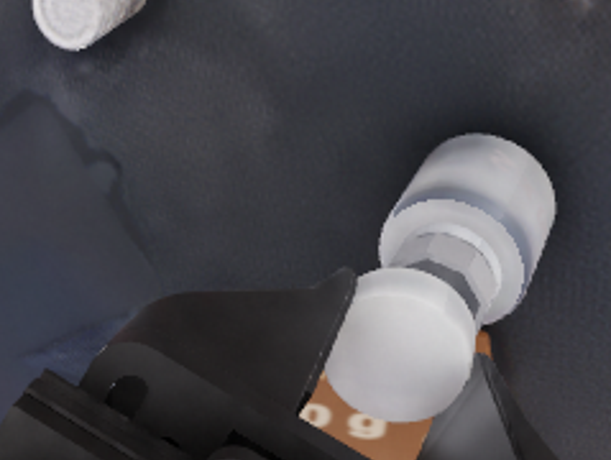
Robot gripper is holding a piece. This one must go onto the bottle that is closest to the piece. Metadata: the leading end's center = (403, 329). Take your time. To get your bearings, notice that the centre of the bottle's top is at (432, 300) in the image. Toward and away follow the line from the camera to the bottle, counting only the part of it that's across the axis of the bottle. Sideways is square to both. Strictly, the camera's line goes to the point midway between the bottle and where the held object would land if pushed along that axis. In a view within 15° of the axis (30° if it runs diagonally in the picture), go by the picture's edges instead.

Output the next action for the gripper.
Tilt the piece's tail end 7° left and 9° away from the camera, pivoting on its leading end. Move the piece 2.2 mm right. Then guide it straight on.
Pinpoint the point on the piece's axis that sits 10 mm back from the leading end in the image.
(394, 358)
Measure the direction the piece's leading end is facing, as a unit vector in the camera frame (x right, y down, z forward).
[0.18, -0.51, 0.84]
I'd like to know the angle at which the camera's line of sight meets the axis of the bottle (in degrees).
39°
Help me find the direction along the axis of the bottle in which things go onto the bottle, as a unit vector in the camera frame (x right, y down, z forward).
[0.35, -0.57, 0.74]
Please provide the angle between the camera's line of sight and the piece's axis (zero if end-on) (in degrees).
32°
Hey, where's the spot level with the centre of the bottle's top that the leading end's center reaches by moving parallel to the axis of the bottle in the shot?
(422, 295)
